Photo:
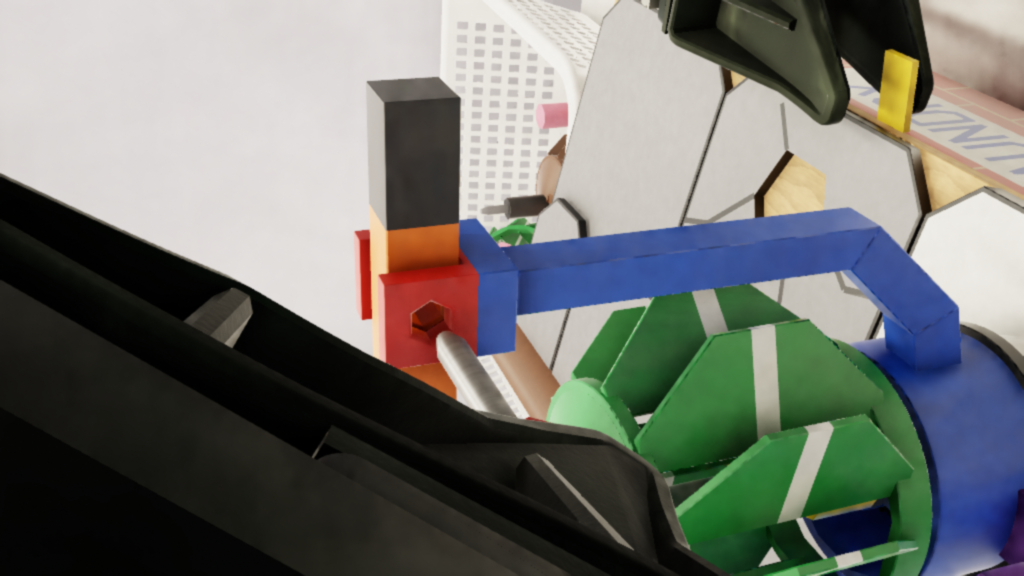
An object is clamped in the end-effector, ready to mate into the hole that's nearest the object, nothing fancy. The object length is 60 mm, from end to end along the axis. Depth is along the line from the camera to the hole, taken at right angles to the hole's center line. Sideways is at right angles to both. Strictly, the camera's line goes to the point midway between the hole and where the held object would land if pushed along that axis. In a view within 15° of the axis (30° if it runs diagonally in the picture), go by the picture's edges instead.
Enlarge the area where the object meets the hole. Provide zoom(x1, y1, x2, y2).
zoom(360, 280, 510, 430)
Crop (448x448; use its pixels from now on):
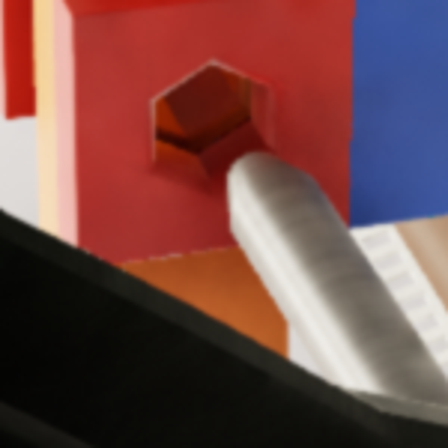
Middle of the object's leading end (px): (251, 170)
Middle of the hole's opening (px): (214, 129)
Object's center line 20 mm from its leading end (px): (382, 374)
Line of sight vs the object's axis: 44.0°
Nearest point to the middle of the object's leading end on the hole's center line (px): (227, 150)
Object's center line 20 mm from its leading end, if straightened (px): (352, 337)
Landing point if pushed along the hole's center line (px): (237, 149)
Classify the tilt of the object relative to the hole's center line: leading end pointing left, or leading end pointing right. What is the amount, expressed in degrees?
Left, 1.2°
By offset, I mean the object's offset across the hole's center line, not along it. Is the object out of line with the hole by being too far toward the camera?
No
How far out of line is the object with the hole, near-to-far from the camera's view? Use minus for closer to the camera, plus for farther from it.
+2.2 mm
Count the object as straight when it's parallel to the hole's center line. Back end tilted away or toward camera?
away
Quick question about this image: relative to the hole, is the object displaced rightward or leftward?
It's displaced rightward.
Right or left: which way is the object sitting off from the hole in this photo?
right
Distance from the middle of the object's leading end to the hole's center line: 2.3 mm
